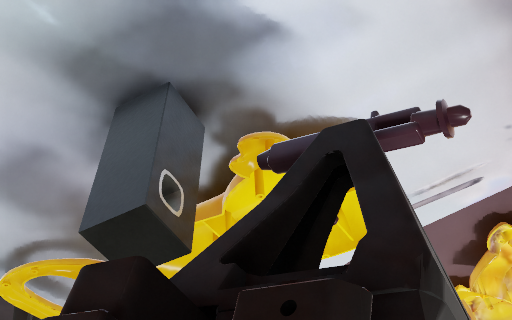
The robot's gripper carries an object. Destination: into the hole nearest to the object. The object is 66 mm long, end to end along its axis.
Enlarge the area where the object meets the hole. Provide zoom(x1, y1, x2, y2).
zoom(80, 40, 330, 290)
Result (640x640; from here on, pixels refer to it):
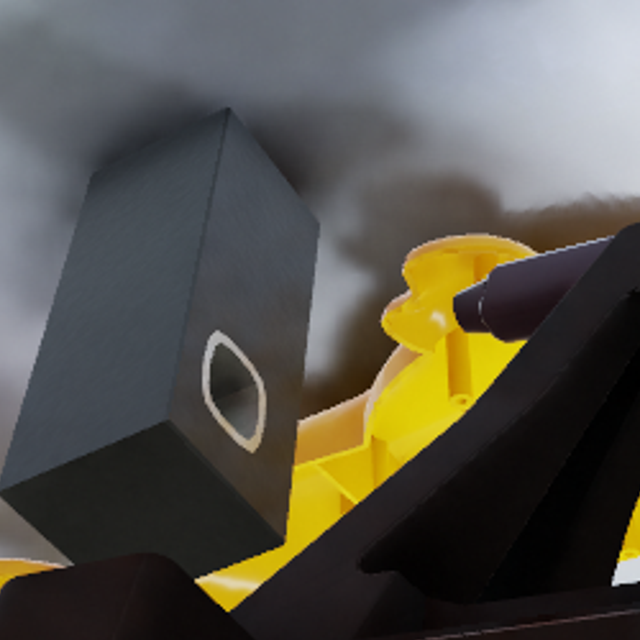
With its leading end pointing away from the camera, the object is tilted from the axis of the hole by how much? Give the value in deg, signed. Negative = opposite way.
11
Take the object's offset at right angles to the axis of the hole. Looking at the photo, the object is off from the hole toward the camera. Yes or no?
Yes
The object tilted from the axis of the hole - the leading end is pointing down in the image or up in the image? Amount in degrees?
Up, 8°
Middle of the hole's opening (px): (234, 390)
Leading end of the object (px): (463, 313)
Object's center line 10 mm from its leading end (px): (533, 297)
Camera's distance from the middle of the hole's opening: 21.4 cm
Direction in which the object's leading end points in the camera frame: [-0.85, 0.20, 0.49]
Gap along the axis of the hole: 0.0355 m
